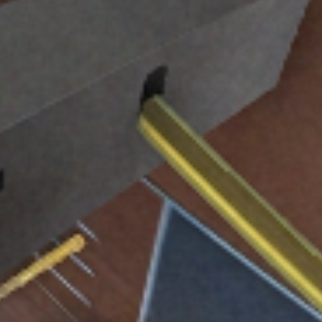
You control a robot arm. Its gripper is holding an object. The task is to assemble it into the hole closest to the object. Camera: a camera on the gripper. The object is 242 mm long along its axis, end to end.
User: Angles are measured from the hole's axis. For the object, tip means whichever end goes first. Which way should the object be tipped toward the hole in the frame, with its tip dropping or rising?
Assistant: dropping
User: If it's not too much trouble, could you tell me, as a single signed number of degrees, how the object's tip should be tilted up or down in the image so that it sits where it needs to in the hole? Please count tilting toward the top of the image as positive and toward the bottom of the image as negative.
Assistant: -7°
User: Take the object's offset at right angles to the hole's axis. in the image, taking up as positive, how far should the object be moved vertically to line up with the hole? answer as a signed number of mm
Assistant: +4.4 mm
